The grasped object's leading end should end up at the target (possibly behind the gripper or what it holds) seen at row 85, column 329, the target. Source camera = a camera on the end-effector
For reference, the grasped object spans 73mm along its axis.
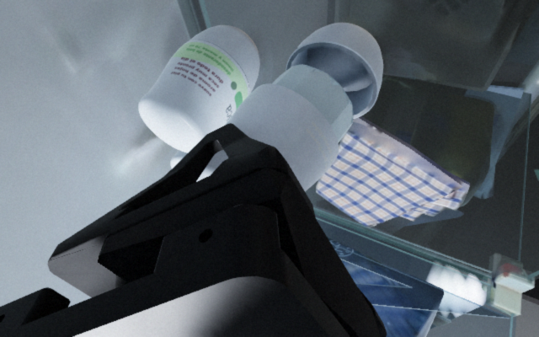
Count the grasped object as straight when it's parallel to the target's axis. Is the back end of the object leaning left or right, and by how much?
Left, 10.5°
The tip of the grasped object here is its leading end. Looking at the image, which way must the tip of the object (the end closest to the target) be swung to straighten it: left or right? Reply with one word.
left
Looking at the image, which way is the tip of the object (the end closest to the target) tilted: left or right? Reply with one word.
right
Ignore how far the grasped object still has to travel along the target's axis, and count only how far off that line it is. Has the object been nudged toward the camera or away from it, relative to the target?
Away from it
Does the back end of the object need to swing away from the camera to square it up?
No
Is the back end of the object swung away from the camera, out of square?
Yes
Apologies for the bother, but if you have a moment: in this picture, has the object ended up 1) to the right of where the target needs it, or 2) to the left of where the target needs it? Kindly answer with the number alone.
2
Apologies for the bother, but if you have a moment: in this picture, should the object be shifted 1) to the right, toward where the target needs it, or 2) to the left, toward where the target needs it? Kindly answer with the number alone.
1
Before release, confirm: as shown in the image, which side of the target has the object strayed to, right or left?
Left
